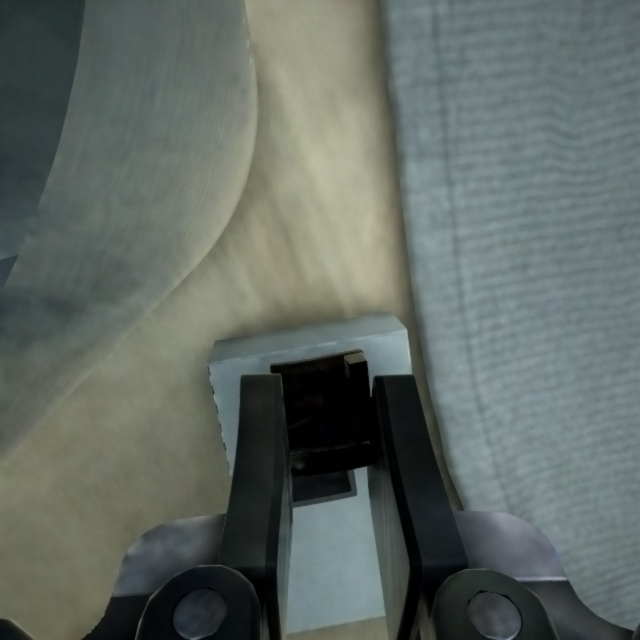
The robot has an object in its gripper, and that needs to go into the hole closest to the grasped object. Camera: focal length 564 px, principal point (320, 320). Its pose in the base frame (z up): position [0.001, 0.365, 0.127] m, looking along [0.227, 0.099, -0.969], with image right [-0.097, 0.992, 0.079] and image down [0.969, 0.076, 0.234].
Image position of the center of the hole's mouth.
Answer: (301, 453)
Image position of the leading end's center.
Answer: (320, 408)
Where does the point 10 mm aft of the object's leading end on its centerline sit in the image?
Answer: (326, 430)
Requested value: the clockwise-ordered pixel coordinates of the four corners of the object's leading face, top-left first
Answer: (265, 361), (361, 347), (372, 452), (281, 466)
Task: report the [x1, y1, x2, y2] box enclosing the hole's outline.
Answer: [248, 397, 351, 507]
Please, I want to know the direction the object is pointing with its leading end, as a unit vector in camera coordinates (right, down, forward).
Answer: [-0.10, -0.23, 0.97]
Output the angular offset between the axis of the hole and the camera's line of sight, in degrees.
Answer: 27
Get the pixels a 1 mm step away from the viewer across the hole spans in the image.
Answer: 4.3
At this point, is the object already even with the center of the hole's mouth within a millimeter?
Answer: No
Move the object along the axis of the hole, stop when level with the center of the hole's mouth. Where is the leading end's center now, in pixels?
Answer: (315, 384)
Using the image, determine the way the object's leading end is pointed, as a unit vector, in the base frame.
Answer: [0.01, -0.02, -1.00]
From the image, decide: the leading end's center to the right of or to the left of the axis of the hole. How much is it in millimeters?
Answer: 5.1 mm right
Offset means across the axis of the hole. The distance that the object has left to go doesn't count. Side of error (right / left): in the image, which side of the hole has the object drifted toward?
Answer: Right
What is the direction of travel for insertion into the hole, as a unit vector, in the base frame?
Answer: [0.00, 0.00, -1.00]
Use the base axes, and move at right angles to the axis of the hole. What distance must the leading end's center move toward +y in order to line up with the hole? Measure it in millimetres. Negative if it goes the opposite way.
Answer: -1.6
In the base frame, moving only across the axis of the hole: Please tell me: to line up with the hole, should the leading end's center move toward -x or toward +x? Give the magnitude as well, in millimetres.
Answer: 15.7 mm +x
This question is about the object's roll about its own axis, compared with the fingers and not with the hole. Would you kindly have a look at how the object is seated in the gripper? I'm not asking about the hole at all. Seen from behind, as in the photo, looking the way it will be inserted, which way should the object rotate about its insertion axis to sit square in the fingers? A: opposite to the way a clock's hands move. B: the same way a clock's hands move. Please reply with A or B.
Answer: B
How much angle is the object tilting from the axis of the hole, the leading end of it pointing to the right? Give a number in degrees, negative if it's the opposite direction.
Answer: -1
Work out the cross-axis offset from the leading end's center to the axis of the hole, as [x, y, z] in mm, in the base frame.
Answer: [15.7, -1.6, 0.0]
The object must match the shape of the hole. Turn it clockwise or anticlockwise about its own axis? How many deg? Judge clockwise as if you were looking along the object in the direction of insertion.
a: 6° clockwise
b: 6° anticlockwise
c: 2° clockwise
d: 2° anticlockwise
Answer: d
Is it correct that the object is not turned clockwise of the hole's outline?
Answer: No
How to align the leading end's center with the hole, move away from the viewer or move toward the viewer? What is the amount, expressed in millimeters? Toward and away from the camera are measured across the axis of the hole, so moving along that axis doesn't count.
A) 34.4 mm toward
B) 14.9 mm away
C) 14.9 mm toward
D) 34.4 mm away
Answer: B
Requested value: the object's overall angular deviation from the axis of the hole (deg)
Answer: 1
